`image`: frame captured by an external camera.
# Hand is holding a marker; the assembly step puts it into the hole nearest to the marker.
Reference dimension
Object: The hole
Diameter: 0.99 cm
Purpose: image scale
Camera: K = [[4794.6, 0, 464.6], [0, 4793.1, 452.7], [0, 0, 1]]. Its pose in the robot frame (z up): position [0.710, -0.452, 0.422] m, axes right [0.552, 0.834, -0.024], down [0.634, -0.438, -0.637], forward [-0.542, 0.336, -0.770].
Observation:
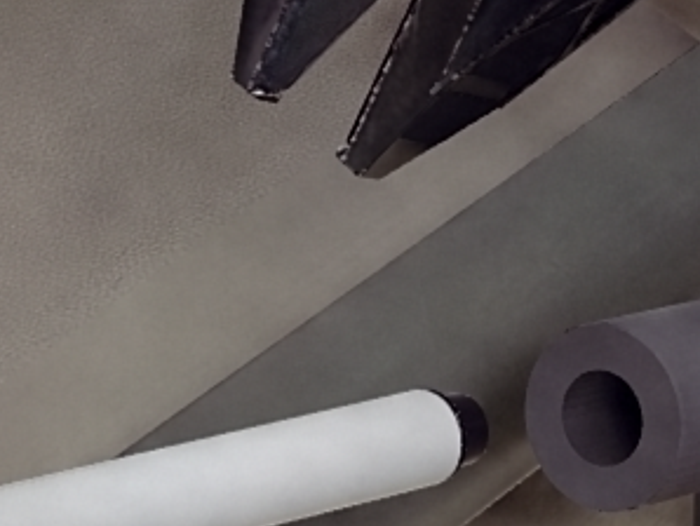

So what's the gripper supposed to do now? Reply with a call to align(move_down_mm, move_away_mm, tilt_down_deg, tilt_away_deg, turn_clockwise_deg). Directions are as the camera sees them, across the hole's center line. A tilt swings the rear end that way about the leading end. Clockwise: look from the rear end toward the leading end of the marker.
align(2.2, 0.4, 0, -6, 0)
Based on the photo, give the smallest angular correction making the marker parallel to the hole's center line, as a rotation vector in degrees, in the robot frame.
[-4, 1, 3]
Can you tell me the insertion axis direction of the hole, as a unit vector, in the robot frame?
[-0.20, 0.82, -0.54]
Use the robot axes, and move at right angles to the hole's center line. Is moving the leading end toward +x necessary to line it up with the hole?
yes
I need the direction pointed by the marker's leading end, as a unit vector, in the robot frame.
[-0.14, 0.87, -0.48]
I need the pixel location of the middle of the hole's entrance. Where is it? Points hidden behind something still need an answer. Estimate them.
(601, 418)
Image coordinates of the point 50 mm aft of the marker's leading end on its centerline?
(92, 517)
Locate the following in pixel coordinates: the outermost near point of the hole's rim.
(641, 409)
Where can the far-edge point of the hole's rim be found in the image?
(563, 427)
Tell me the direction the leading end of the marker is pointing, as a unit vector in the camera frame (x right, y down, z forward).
[0.66, -0.16, 0.73]
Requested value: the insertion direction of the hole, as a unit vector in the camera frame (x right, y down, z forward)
[0.59, -0.14, 0.80]
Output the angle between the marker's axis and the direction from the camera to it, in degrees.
43 deg
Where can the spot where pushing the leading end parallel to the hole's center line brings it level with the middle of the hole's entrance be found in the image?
(599, 396)
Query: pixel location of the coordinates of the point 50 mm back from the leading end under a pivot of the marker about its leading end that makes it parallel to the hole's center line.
(129, 505)
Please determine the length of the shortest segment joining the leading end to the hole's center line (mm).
2.2 mm
